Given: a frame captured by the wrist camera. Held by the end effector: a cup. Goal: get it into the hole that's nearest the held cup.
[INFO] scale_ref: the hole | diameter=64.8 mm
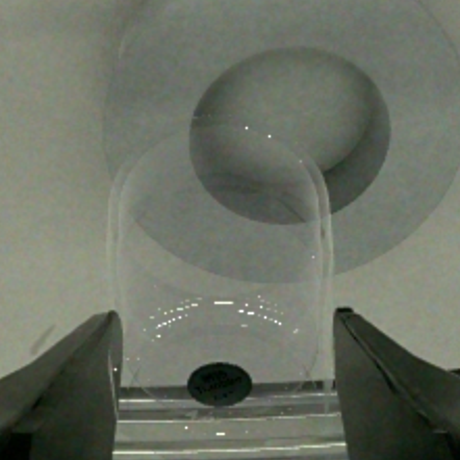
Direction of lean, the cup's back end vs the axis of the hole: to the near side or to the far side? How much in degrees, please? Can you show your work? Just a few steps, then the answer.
Leading end at (219,217)
50 mm back along its center line: (220,333)
If it were straight, that would be at (223,343)
The difference has a component of 10.5 px to the near side
At about 3.04 px/mm, that's 10.5 / 3.04 = 3.5 mm
Its back end leans asin(3.5 / 50) = 4° that way, so its leading end points to the far side
So: 4 deg to the near side

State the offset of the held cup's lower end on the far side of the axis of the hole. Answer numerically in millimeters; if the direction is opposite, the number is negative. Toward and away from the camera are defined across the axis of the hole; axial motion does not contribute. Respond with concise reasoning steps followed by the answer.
Leading end at (219,217), hole at (291,142)
Gap along the axis ≈ 28.1 mm
Pushed straight in, it lands at (217,166)
Its miss has a component of 14.4 px to the far side
Scale that way ≈ 2.69 px/mm
Offset = 14.4 / 2.69 = 5.4 mm
So: 5.4
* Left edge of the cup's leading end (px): (111,230)
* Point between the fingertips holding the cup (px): (219,308)
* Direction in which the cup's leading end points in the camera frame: [-0.01, -0.48, 0.88]
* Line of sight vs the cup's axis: 32 deg
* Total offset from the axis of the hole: 25.0 mm
